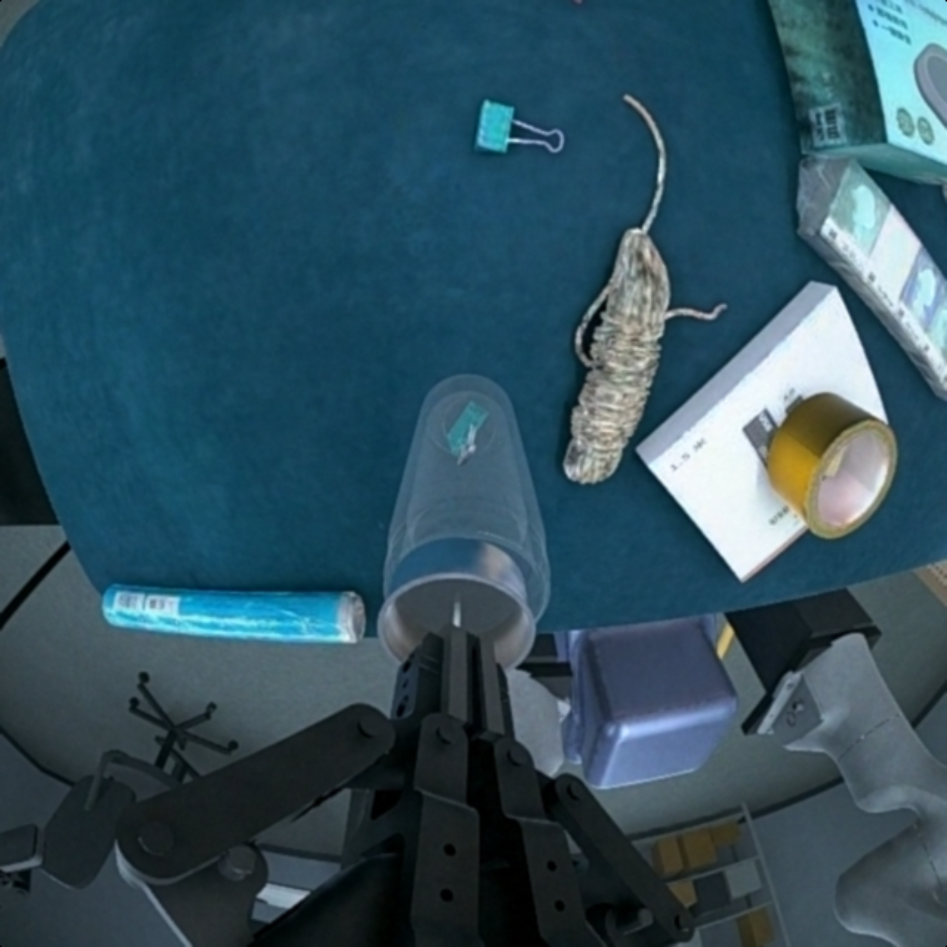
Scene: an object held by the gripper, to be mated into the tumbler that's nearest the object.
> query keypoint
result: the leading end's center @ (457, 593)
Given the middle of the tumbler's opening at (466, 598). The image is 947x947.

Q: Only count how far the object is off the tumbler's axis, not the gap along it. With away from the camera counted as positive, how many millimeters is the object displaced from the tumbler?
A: -5 mm
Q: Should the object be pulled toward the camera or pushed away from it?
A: pushed
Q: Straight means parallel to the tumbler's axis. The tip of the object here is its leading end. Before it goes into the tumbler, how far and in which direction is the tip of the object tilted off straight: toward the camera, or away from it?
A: 3° away from the camera
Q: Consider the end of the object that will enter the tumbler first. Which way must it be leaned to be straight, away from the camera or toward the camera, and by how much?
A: Toward the camera, 3°
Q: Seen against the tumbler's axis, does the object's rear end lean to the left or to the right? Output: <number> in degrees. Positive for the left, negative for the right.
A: +1
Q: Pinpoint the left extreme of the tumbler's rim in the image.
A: (392, 596)
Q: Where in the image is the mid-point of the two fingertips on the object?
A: (453, 665)
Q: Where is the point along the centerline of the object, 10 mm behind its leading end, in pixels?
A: (457, 611)
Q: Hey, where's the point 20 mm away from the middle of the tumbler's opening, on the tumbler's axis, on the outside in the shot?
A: (466, 639)
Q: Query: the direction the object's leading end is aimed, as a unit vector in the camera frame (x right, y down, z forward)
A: [0.00, -0.42, 0.91]
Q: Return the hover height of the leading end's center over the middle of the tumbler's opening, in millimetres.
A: 3
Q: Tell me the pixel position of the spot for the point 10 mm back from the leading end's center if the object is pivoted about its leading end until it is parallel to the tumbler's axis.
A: (457, 612)
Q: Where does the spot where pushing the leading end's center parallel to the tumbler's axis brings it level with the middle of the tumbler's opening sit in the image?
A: (458, 588)
